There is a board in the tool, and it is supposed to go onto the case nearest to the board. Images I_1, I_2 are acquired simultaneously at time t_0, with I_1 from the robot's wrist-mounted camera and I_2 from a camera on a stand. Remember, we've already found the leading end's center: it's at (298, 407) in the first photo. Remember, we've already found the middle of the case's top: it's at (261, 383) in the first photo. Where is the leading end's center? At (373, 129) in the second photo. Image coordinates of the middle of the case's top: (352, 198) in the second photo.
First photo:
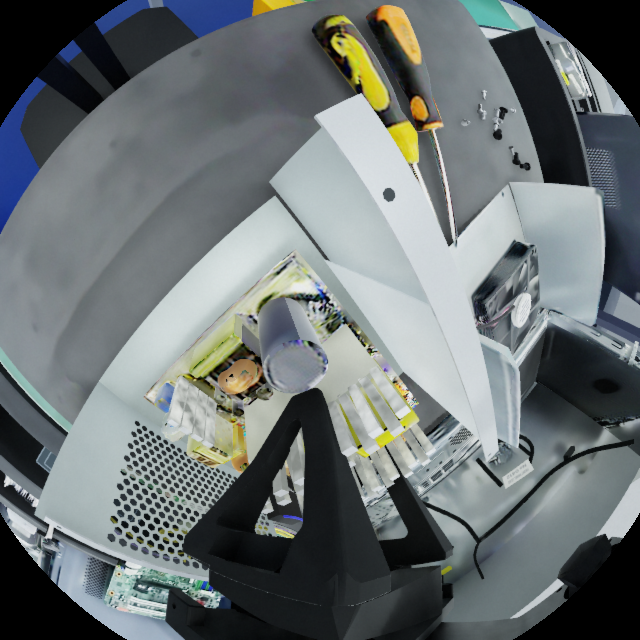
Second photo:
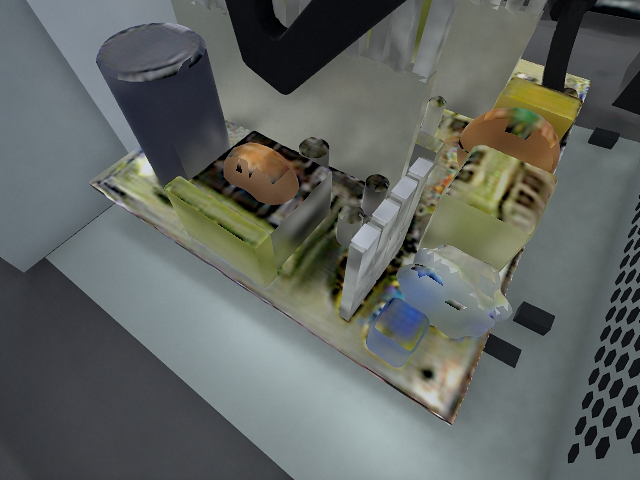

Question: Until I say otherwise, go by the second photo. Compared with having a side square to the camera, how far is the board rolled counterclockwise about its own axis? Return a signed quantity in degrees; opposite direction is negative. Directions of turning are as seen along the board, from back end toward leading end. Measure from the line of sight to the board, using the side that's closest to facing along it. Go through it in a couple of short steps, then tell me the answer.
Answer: Across its leading end, its midline runs from (246, 75) to (541, 200)
Square to the camera, that would run from (216, 107) to (545, 152)
So it's rolled about 23° clockwise
=> -23
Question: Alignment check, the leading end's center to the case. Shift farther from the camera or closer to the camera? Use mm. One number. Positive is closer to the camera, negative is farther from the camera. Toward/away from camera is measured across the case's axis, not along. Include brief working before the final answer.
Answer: The second photo: leading end at (373, 129), case at (352, 198)
The first photo: leading end at (298, 407), case at (261, 383)
Let g be the gap along the axis, d the offset away from the second photo's camera, and s the offset to the right in the second photo
s ≈ 6.2 mm
In the second photo it looks 23.0 mm out along the axis: 0.68 g + 0.74 d - 0.03 s = 23.0
In the first photo it looks 17.2 mm across the axis (right is positive): 0.89 d - 0.45 s = 17.2
Solving: g = 9.7 mm, d = 22.5 mm
=> 22.5
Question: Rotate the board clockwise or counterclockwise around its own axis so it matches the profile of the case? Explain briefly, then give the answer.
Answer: Across its leading end, its midline runs from (246, 75) to (541, 200)
Matched to the case, that would run from (249, 73) to (540, 204)
So it's rolled about 2° counterclockwise
=> Clockwise
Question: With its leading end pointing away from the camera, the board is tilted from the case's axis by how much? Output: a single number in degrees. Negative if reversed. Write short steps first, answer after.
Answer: Leading end at (373, 129)
30 mm back along its center line: (388, 35)
If it were straight, that would be at (377, 34)
The difference has a component of 1.8 px closer to the camera
At about 1.77 px/mm, that's 1.8 / 1.77 = 1.0 mm
Its back end leans asin(1.0 / 30) = 2° that way, so its leading end points farther from the camera
=> 2
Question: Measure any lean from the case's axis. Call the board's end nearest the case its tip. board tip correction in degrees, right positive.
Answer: 6
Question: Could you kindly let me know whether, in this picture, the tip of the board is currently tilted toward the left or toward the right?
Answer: The tip is tilted toward the left.
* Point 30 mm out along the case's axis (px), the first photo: (270, 418)
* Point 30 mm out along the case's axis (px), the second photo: (351, 118)
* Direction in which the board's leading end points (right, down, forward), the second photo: [-0.01, 0.55, 0.83]
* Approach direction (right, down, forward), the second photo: [0.09, 0.59, 0.81]
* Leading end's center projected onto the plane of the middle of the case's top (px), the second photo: (372, 152)
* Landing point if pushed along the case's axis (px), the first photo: (294, 397)
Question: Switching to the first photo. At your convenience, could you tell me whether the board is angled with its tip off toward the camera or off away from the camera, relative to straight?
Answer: Toward
